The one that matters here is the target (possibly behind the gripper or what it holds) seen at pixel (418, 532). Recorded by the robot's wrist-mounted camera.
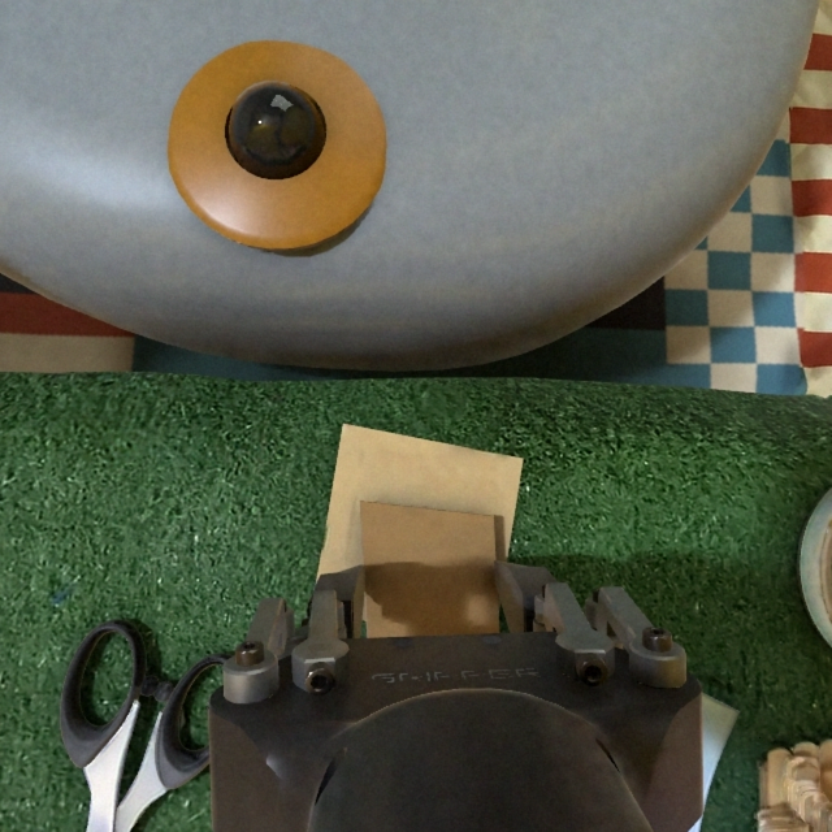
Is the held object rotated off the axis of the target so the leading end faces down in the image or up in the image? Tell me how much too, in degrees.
up, 1°

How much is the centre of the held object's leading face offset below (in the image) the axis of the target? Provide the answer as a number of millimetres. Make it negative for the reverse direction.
+16.1

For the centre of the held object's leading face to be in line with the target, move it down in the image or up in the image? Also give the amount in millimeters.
up, 16.1 mm

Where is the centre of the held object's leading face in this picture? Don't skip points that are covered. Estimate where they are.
(428, 576)

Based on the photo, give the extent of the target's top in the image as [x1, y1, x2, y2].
[308, 423, 525, 643]

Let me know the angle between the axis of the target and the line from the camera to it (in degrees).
6°

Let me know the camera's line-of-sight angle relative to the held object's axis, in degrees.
11°

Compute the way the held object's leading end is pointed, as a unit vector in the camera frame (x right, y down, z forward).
[-0.02, 0.07, 1.00]

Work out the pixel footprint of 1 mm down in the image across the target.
2.6

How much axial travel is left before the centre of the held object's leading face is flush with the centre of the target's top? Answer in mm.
Can't tell exactly when looking along the axis: about 0 to 23 mm. A side view would settle it.

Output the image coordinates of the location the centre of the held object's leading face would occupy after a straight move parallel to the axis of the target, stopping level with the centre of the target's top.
(427, 574)

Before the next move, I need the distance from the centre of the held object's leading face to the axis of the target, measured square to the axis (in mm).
16.4 mm
